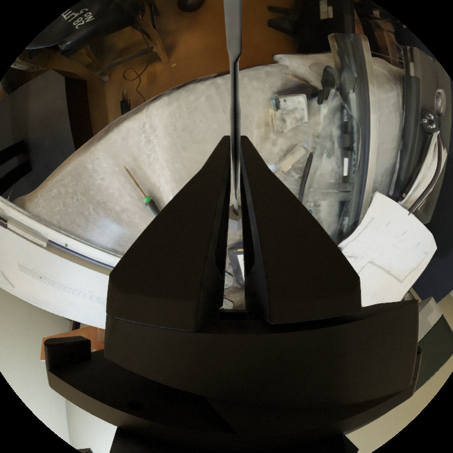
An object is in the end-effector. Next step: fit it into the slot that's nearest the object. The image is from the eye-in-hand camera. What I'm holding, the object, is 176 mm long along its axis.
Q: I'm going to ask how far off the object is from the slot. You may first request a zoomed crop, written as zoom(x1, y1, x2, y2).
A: zoom(200, 140, 300, 240)
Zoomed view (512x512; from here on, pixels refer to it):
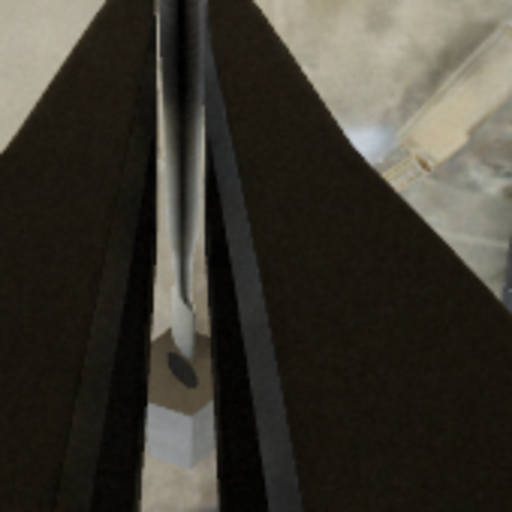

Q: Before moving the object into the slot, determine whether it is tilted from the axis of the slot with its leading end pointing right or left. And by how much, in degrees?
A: 0°
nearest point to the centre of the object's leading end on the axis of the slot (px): (182, 369)
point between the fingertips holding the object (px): (180, 27)
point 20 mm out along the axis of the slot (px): (181, 329)
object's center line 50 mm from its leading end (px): (182, 246)
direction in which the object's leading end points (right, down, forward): [0.05, 0.20, 0.98]
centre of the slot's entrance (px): (182, 369)

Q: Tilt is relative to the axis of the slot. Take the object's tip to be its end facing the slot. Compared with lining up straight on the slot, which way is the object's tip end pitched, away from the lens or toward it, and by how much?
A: Away from the lens, 4°
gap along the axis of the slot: 0.2 mm
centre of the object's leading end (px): (182, 351)

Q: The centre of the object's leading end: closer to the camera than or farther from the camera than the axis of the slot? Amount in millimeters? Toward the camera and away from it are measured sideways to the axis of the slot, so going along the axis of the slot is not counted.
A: farther, 3.6 mm
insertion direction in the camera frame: [0.05, 0.27, 0.96]
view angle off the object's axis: 17°
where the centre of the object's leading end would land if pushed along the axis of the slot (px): (182, 351)
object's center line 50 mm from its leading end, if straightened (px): (181, 222)
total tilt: 4°
